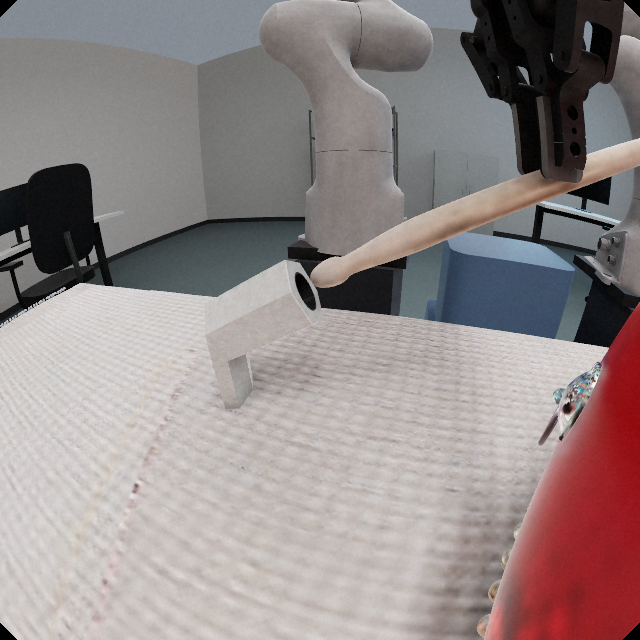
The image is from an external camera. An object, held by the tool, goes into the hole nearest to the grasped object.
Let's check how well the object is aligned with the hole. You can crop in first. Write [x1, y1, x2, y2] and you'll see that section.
[280, 180, 450, 350]
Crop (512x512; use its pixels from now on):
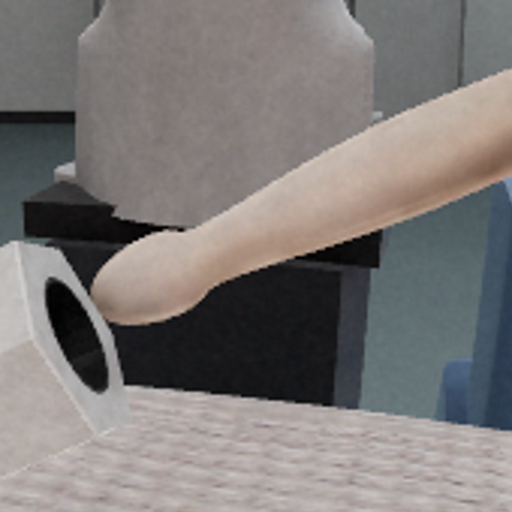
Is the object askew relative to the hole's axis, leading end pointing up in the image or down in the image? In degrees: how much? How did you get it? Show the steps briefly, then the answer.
Leading end at (95, 304)
50 mm back along its center line: (395, 173)
If it were straight, that would be at (393, 168)
The difference has a component of 5.5 px down in the image
At about 6.79 px/mm, that's 5.5 / 6.79 = 0.8 mm
Its rear end leans asin(0.8 / 50) = 1° that way, so its leading end points up in the image
Answer: 1 deg up
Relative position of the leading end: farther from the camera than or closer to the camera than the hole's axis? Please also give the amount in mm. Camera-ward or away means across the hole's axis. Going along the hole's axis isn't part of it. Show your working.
Leading end at (95, 304), hole at (77, 334)
Gap along the axis ≈ 5.2 mm
Pushed straight in, it lands at (67, 318)
Its miss has a component of 2.4 px closer to the camera
Scale that way ≈ 1.96 px/mm
Offset = 2.4 / 1.96 = 1.2 mm
Answer: 1.2 mm closer
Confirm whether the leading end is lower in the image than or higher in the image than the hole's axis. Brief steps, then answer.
Leading end at (95, 304), hole at (77, 334)
Gap along the axis ≈ 5.2 mm
Pushed straight in, it lands at (67, 318)
Its miss has a component of 19.1 px up in the image
Scale that way ≈ 6.31 px/mm
Offset = 19.1 / 6.31 = 3.0 mm
Answer: Higher
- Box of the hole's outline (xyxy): [46, 281, 106, 389]
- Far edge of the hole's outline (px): (93, 326)
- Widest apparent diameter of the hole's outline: 118 px
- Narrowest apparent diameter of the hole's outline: 37 px
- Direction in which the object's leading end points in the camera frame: [-0.89, 0.37, 0.28]
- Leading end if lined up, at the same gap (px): (106, 321)
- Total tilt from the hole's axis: 2 deg
